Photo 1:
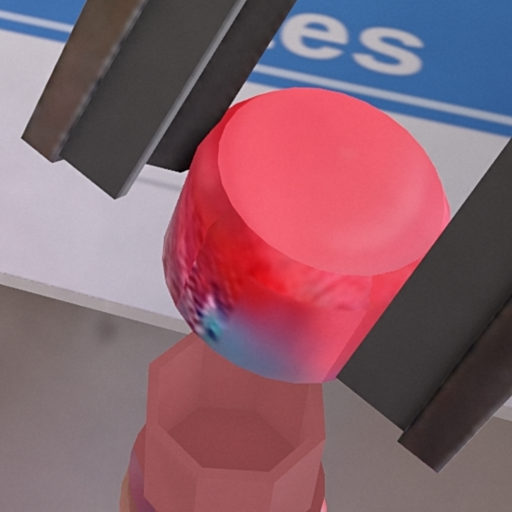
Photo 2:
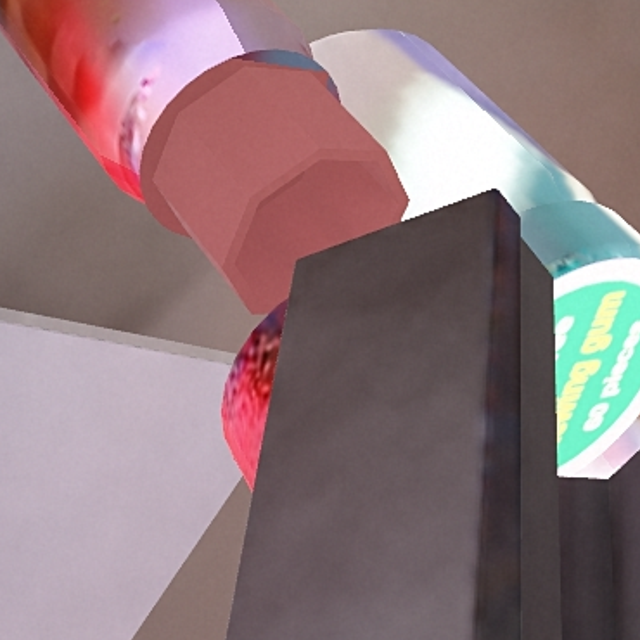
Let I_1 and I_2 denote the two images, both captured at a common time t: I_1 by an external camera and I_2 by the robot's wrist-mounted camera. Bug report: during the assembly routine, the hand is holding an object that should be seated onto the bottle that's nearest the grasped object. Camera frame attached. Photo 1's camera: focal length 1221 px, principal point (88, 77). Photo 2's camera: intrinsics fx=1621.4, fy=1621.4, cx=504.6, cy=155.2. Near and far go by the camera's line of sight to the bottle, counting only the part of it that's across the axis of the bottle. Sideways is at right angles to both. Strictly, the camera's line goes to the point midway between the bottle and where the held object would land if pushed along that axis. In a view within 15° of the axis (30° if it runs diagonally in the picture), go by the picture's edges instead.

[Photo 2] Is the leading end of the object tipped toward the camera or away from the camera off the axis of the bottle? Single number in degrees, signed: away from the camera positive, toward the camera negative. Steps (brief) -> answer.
If it were straight, the object would be seen about 54° from end-on
It's seen about 42° from end-on
Its tail end leans 54 - 42 = 12° toward the camera, so its leading end points away from the camera
Answer: 12
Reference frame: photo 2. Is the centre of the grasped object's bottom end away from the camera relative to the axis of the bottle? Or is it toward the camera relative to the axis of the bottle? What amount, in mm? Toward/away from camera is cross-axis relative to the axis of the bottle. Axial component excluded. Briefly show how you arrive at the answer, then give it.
Photo 2: leading end at (354, 380), bottle at (319, 233)
Photo 1: leading end at (280, 273), bottle at (235, 400)
Let g be the gap along the axis, d the offset away from photo 2's camera, and s the offset to the right in photo 2
s ≈ -7.1 mm
In photo 2 it looks 14.0 mm out along the axis: 0.75 g + 0.66 d + 0.02 s = 14.0
In photo 1 it looks 3.6 mm across the axis (right is positive): -0.84 d - 0.54 s = 3.6
Solving: g = 18.6 mm, d = 0.3 mm
Answer: Away, 0.3 mm
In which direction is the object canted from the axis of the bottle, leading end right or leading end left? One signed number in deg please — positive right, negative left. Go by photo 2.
3
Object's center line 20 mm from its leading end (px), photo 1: (333, 172)
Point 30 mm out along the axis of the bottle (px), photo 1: (253, 247)
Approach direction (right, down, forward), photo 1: [0.02, 0.74, 0.68]
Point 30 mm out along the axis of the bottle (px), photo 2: (467, 404)
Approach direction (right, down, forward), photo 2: [-0.57, -0.54, 0.62]
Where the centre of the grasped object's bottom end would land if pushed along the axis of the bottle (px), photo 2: (270, 276)
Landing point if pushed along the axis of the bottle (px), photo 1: (267, 363)
